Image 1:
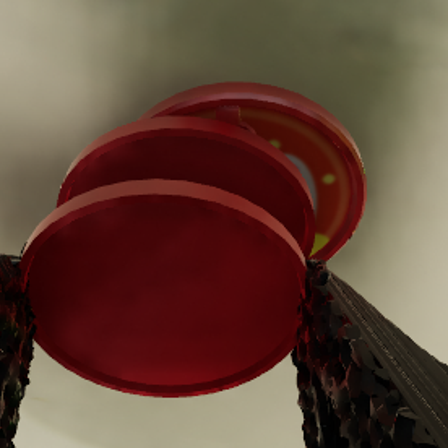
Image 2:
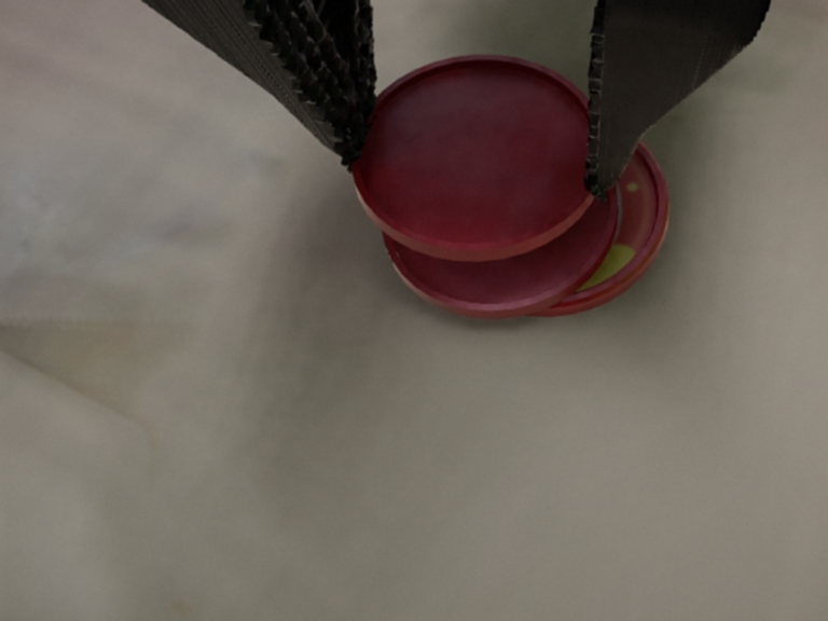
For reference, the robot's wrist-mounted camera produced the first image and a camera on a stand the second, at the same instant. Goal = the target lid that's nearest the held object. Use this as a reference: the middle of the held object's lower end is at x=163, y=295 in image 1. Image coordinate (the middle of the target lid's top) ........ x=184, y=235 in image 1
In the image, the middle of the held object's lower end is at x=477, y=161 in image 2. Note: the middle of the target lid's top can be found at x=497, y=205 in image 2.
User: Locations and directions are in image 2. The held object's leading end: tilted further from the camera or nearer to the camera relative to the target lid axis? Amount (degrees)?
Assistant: nearer, 3°
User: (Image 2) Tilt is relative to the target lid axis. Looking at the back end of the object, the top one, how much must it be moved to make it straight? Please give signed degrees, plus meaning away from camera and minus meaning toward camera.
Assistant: -3°
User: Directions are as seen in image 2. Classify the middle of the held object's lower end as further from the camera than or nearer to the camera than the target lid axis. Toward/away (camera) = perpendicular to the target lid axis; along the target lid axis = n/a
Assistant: further
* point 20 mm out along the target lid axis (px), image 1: x=173, y=319
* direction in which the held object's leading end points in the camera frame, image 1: [-0.01, -0.45, 0.90]
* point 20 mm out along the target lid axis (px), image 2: x=484, y=149
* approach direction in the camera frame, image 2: [0.18, 0.47, 0.86]
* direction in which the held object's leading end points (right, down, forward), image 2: [0.09, 0.54, 0.84]
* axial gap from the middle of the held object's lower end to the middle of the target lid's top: 15.3 mm
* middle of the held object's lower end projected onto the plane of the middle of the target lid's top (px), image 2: x=487, y=203
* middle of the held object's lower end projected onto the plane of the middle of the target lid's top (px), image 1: x=172, y=233
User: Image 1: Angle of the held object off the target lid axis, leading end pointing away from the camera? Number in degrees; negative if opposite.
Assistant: 5
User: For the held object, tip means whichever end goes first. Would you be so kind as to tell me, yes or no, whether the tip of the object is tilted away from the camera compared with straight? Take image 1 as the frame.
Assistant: Yes
